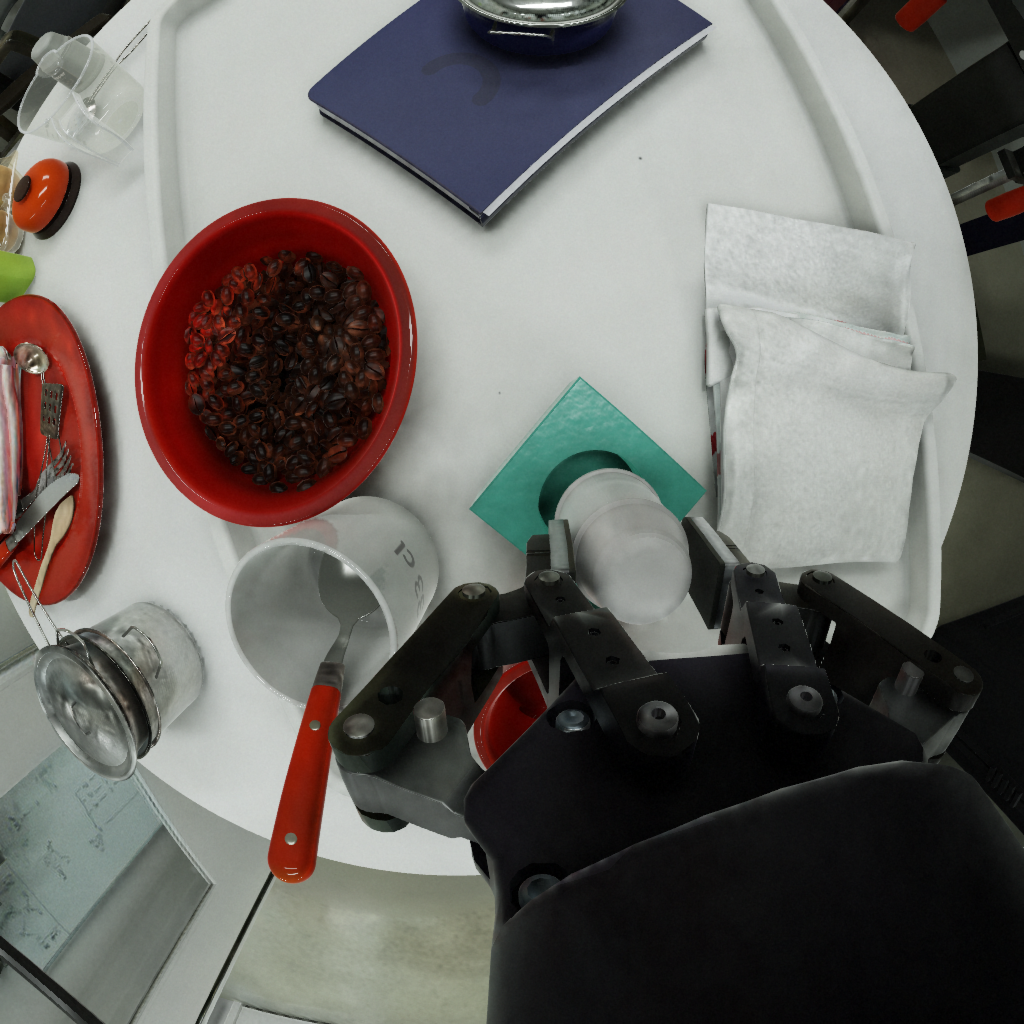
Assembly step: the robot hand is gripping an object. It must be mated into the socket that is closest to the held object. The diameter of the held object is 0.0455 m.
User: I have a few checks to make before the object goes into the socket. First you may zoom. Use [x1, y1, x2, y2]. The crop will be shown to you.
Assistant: [480, 400, 710, 630]
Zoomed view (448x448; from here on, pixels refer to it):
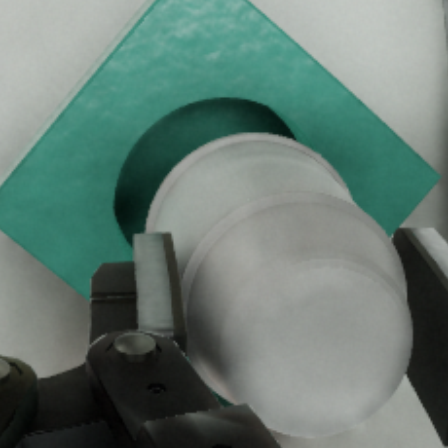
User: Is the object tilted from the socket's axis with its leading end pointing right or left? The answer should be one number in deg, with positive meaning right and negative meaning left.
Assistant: 1
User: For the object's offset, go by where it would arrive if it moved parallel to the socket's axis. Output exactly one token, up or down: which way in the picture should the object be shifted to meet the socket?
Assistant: up
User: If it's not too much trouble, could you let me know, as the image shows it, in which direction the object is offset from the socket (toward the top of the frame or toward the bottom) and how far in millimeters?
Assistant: Toward the bottom of the frame, 2.6 mm
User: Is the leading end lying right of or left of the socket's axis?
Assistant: right
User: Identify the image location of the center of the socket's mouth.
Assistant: (224, 208)
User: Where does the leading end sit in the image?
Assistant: (252, 239)
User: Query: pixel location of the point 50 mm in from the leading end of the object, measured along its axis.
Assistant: (295, 309)
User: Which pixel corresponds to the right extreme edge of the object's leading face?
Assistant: (356, 240)
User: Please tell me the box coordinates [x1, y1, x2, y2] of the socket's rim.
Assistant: [114, 98, 332, 314]
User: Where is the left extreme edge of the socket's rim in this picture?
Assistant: (113, 207)
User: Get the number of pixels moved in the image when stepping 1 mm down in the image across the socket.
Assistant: 4.3
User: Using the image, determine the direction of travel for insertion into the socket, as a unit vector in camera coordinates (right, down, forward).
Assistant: [0.03, -0.20, 0.98]
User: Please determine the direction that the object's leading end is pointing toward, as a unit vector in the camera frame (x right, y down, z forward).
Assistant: [0.04, -0.20, 0.98]
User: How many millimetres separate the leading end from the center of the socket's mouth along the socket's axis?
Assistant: Can't tell exactly from nearly end-on: probably 3 to 26 mm. A side view would help.
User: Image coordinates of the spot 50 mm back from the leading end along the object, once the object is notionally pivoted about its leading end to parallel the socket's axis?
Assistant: (300, 309)
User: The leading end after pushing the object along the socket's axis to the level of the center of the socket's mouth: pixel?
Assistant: (237, 219)
